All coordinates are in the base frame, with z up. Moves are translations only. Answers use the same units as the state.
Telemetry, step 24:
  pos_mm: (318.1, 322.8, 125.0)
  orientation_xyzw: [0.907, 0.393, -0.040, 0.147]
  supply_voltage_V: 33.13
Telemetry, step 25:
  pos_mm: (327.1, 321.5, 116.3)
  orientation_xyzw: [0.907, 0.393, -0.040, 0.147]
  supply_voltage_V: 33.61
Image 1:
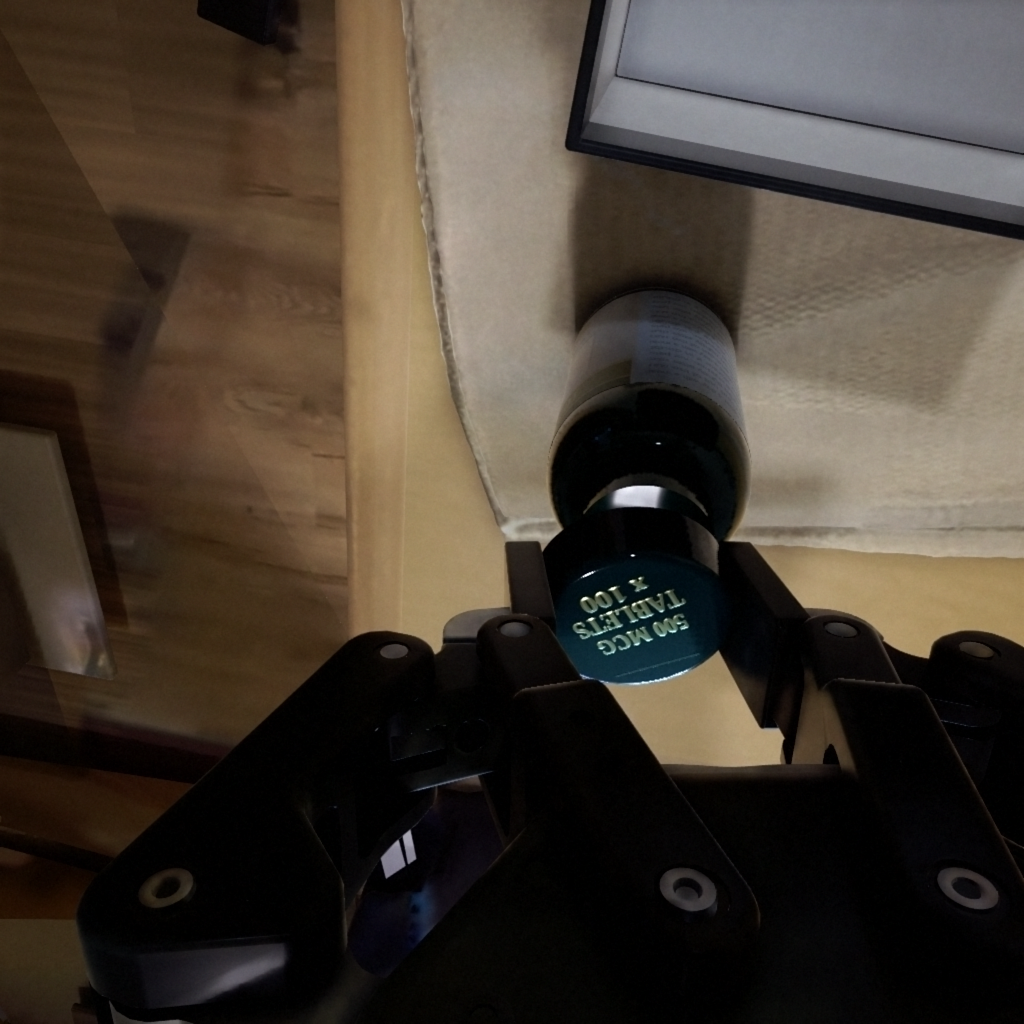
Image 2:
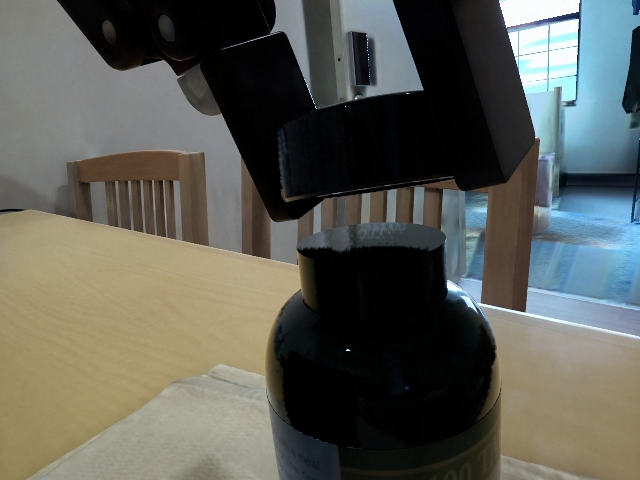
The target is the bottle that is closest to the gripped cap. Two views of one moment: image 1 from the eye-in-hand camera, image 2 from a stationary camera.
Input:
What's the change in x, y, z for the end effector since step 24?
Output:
(9.0, -1.3, -8.7)

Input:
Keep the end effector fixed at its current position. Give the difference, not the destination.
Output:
(0.0, 0.0, 0.0)
